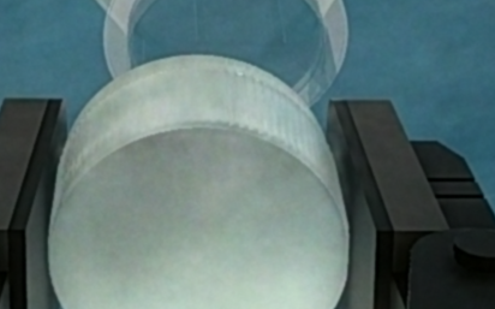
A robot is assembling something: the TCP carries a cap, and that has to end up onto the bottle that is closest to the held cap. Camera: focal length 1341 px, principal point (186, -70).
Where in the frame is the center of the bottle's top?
(233, 121)

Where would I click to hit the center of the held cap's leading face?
(196, 175)

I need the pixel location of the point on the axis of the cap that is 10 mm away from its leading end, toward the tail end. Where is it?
(197, 224)

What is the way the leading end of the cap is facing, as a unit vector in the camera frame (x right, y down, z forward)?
[-0.01, -0.35, 0.94]

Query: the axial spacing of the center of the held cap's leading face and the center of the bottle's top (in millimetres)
6

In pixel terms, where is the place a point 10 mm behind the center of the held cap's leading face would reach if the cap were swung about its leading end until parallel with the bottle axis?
(199, 235)

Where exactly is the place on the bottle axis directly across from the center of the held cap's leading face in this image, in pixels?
(236, 154)

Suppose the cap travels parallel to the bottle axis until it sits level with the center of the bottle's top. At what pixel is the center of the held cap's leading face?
(194, 142)

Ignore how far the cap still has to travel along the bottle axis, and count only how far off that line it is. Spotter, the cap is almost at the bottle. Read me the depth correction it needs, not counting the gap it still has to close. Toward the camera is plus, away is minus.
+3 mm

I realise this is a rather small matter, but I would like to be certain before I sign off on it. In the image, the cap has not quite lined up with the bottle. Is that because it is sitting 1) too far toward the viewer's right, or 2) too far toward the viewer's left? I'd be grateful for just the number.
2

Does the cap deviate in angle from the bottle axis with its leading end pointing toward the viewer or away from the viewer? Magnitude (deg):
8.1° away

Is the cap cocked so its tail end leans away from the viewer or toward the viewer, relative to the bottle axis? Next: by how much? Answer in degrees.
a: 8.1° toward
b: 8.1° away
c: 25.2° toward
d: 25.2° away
a

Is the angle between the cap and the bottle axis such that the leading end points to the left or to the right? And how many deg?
0.3° right
